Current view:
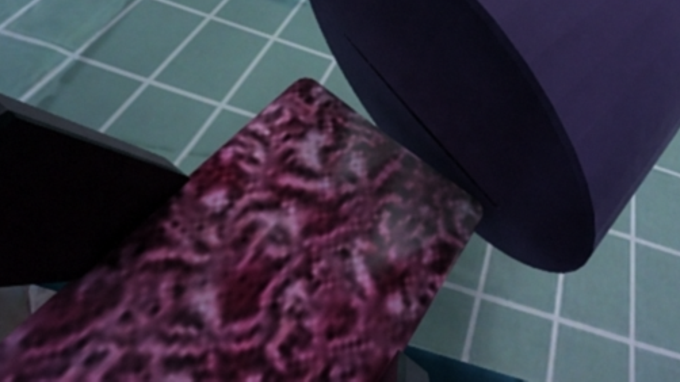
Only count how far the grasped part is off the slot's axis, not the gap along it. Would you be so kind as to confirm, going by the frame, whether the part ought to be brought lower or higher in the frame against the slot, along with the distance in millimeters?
Higher, 1.1 mm
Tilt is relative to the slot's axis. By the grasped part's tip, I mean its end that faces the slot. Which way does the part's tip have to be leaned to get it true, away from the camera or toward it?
Toward
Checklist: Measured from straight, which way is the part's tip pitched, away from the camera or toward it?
The tip is pitched 2° away from the camera.
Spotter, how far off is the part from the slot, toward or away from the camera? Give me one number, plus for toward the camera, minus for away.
-6.3 mm
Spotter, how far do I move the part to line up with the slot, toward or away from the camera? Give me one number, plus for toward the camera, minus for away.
+6.3 mm
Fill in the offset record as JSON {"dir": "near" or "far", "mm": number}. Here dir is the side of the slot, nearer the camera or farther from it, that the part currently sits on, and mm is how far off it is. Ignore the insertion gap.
{"dir": "far", "mm": 6.3}
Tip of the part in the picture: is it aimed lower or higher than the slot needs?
higher
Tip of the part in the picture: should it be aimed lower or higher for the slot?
lower
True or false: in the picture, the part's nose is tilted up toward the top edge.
True
